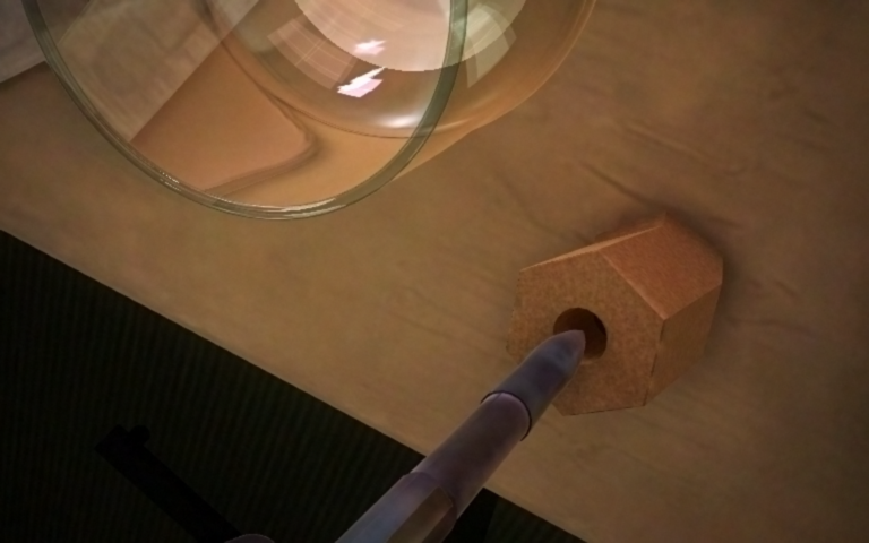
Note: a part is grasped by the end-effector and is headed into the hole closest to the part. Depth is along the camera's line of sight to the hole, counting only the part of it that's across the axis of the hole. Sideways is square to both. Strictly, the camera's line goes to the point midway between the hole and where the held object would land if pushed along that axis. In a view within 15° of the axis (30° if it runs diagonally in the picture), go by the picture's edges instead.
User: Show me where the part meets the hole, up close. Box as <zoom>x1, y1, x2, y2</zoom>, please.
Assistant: <zoom>460, 210, 690, 440</zoom>
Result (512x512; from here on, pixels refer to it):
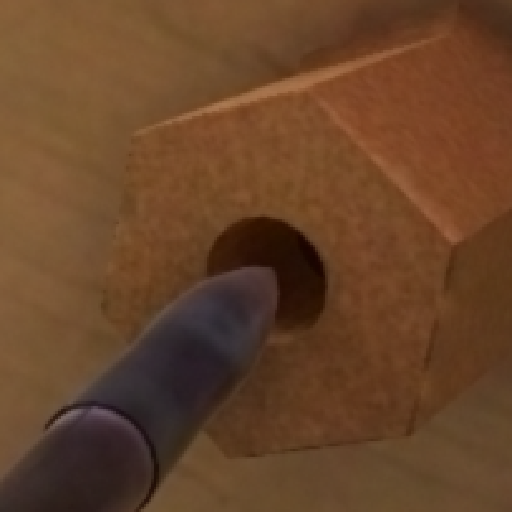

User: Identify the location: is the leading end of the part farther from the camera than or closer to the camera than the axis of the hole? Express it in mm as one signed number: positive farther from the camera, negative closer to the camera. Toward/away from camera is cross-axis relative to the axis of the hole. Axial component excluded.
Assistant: -2.2

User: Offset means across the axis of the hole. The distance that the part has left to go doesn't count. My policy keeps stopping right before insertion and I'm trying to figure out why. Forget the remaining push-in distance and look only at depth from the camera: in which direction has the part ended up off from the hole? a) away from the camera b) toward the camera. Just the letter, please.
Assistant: b

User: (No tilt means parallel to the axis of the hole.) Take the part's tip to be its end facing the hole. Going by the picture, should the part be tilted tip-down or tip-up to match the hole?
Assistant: tip-down

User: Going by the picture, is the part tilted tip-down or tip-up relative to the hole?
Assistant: tip-up

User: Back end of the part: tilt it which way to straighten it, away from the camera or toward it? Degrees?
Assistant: Away from the camera, 7°

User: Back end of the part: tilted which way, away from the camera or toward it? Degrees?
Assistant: Toward the camera, 7°
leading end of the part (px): (269, 274)
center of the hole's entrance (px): (265, 280)
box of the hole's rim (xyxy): [206, 217, 326, 343]
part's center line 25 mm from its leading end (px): (196, 354)
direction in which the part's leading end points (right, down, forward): [0.42, -0.22, 0.88]
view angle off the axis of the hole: 29°
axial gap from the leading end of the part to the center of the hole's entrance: 2.4 mm
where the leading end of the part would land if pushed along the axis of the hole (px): (279, 268)
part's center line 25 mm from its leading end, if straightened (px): (151, 339)
